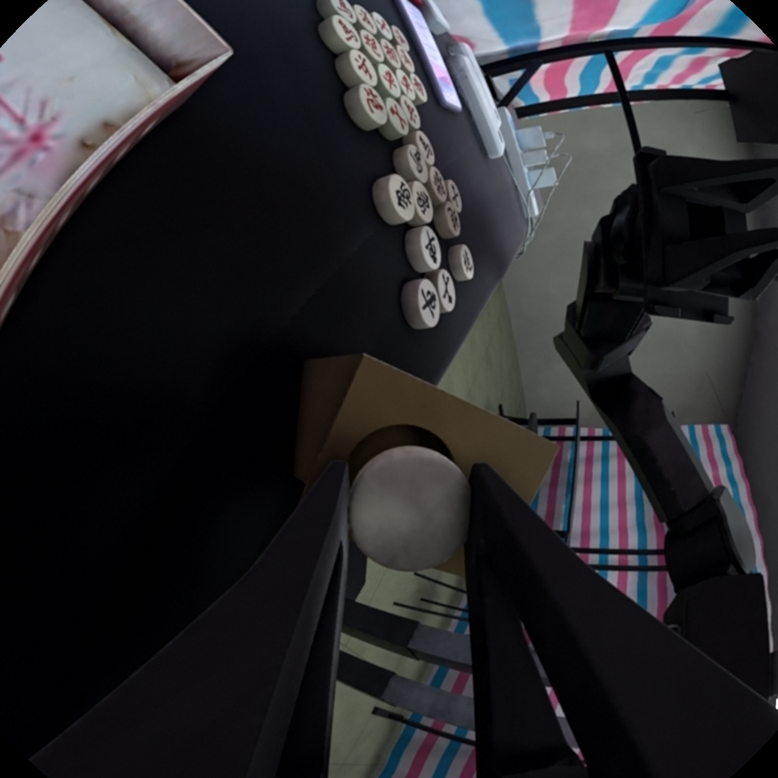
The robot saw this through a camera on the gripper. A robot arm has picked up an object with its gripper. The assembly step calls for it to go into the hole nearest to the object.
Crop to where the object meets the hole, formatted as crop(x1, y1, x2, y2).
crop(300, 310, 570, 580)
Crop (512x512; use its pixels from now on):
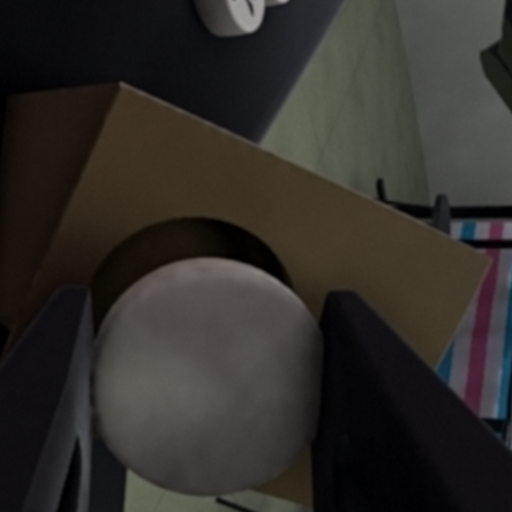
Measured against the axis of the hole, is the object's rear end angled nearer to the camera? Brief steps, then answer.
If it were straight, the object would be seen about 25° from end-on
It's seen about 15° from end-on
Its rear end leans 25 - 15 = 10° nearer to the camera, so its leading end points further from the camera
Answer: Yes
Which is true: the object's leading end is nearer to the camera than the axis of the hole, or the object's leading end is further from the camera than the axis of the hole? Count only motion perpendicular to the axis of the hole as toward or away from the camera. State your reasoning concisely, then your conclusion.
Leading end at x=205, y=364, hole at x=190, y=322
Gap along the axis ≈ 4.5 mm
Pushed straight in, it lands at x=201, y=350
Its miss has a component of 29.2 px further from the camera
Scale that way ≈ 7.25 px/mm
Offset = 29.2 / 7.25 = 4.0 mm
Answer: Further
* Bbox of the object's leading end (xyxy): [96, 257, 311, 464]
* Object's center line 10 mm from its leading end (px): x=211, y=387
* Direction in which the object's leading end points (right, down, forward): [-0.01, 0.07, 1.00]
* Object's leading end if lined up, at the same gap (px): x=194, y=336
